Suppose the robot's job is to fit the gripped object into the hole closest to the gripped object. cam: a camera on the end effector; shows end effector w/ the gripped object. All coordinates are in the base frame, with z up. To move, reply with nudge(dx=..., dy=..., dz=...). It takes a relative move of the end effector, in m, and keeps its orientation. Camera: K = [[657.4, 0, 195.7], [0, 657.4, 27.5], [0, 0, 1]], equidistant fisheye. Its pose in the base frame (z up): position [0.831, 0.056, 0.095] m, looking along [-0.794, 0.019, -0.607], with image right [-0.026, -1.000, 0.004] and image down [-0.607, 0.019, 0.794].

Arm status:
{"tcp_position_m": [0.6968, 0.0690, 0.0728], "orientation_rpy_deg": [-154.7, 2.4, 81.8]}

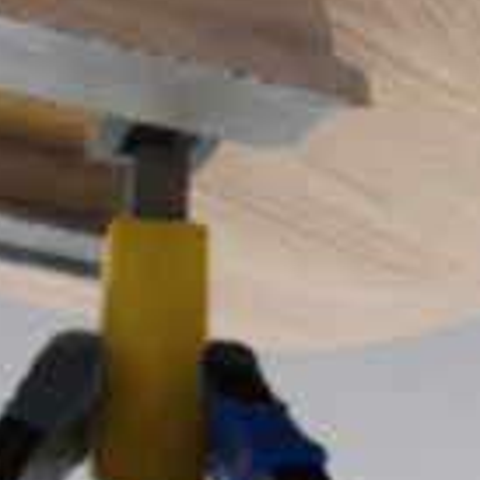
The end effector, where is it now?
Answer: [0.6968, 0.0690, 0.0728]
